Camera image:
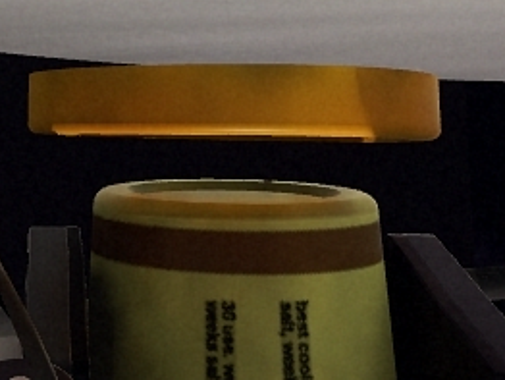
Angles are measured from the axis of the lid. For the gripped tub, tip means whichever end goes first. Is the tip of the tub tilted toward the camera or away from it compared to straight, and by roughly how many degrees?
Toward the camera, 4°
